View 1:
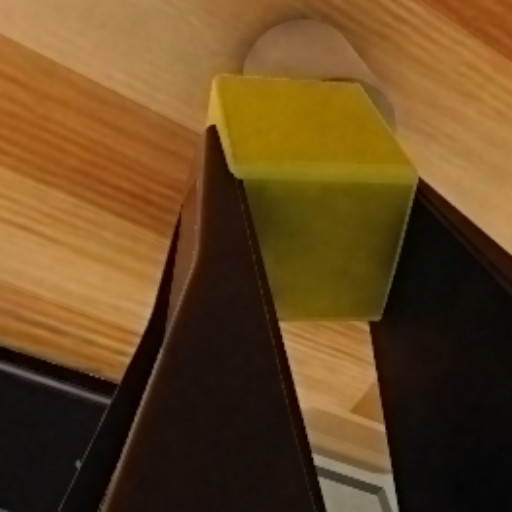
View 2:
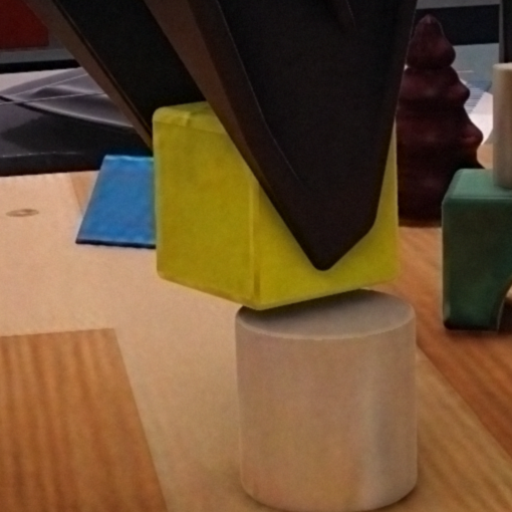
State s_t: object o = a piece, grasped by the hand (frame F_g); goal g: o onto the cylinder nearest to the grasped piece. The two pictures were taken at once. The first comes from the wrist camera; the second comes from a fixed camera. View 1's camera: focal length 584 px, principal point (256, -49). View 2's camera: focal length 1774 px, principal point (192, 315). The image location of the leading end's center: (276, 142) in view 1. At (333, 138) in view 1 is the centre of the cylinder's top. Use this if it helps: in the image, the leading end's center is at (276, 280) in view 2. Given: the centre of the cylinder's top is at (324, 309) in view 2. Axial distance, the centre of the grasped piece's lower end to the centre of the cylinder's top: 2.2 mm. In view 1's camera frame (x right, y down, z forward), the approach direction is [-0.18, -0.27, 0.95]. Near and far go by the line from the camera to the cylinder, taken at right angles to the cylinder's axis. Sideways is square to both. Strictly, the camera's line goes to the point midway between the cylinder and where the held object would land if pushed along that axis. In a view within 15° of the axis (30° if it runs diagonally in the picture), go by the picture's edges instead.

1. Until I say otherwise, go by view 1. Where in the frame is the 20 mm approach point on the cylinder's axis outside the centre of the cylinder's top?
(368, 204)

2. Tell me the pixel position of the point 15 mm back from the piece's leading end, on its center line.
(292, 192)

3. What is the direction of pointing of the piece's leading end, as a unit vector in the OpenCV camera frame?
[-0.16, -0.26, 0.95]

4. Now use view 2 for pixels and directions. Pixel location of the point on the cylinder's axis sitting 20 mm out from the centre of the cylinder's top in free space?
(321, 187)

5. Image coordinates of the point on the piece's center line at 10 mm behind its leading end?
(274, 221)

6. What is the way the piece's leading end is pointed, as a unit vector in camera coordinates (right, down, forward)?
[0.05, 0.97, 0.26]

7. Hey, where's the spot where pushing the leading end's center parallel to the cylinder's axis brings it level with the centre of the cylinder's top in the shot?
(277, 293)

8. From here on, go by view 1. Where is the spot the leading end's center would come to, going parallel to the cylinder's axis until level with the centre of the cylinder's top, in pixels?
(273, 136)

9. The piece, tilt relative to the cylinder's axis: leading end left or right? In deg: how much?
1 deg right

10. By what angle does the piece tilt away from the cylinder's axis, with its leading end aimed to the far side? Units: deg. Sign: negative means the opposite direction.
1

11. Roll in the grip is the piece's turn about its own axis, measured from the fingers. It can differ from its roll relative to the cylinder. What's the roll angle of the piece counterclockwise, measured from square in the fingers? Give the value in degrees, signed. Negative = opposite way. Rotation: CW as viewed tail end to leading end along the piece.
5

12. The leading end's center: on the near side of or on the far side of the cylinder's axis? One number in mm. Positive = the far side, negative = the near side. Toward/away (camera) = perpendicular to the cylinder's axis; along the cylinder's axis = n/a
-6.4
